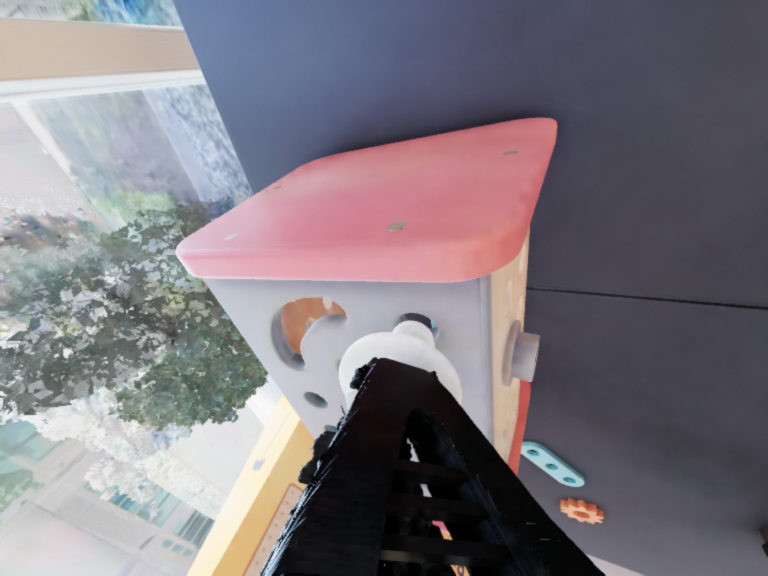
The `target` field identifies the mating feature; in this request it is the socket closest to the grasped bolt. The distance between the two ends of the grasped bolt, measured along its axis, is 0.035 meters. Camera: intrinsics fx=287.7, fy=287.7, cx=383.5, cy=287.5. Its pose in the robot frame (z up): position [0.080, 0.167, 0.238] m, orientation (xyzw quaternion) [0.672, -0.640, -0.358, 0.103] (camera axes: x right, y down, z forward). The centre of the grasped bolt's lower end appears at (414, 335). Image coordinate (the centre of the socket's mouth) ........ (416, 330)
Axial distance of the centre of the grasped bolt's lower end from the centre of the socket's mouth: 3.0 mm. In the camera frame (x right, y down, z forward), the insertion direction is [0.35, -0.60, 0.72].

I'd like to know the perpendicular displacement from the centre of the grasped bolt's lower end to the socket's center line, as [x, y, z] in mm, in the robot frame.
[-0.3, -0.1, 0.0]
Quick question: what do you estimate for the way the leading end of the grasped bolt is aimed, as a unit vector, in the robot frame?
[-0.23, 0.08, -0.97]
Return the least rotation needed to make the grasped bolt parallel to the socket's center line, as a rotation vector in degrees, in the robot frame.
[-4, -13, 0]
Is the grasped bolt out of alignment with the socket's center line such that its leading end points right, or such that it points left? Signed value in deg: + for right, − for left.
-1
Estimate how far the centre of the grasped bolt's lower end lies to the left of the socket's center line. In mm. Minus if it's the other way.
+0.2
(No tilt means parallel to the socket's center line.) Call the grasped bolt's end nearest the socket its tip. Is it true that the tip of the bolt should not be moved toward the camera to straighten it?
No
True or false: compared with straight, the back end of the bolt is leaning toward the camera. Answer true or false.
true
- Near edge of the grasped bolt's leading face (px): (419, 320)
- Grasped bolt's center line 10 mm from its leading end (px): (407, 353)
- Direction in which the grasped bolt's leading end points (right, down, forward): [0.28, -0.41, 0.87]
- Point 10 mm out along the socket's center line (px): (408, 351)
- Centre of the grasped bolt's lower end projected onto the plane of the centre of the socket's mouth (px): (416, 329)
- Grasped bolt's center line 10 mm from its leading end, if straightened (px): (405, 357)
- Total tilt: 14°
